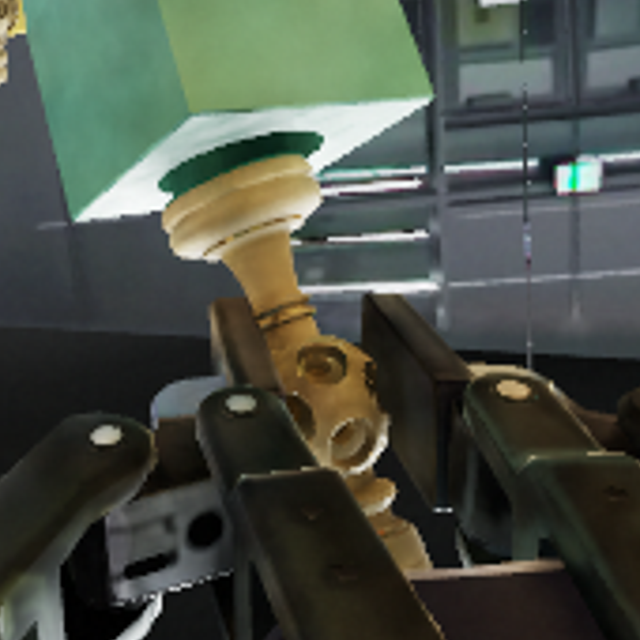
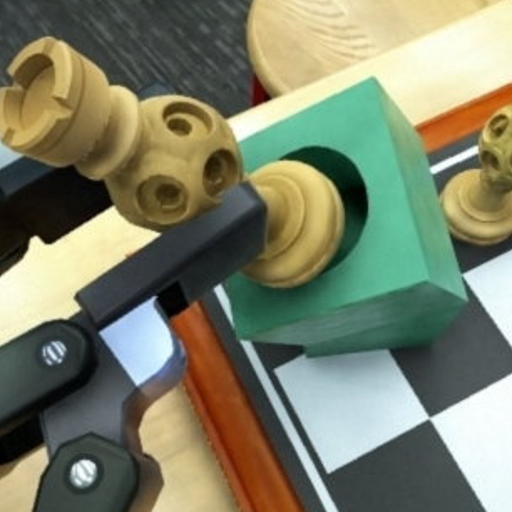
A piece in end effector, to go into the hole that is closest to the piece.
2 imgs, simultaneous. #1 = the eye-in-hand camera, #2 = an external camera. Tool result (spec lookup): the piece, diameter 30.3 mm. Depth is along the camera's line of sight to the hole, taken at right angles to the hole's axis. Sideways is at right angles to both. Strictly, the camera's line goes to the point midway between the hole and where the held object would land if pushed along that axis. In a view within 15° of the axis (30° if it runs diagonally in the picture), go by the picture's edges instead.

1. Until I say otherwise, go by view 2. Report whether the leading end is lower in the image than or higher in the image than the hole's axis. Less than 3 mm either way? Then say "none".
lower
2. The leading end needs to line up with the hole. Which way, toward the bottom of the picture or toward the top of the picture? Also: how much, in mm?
up, 5.3 mm
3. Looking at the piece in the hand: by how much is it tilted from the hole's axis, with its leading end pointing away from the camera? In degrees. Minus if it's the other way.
-3.9
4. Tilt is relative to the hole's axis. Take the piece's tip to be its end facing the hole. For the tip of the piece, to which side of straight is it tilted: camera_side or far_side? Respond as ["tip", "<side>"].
["tip", "camera_side"]
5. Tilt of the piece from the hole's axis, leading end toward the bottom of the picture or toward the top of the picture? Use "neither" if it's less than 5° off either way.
neither
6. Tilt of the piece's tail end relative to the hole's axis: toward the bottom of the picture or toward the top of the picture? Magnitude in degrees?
up, 2.1°
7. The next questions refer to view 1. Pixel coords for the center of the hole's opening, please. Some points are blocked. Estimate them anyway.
[240, 165]
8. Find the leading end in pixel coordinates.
[232, 183]
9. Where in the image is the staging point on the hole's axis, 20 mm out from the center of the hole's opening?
[269, 261]
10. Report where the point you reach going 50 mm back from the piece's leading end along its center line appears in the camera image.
[331, 441]
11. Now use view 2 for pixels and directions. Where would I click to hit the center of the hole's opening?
[304, 211]
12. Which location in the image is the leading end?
[291, 229]
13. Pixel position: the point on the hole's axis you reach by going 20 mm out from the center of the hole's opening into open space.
[265, 190]
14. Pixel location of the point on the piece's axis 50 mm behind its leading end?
[151, 152]
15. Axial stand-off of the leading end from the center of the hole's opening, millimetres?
4.4 mm
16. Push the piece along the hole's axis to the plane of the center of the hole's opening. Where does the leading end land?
[299, 232]
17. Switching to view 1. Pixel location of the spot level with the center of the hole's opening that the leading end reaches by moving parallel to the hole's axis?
[226, 162]
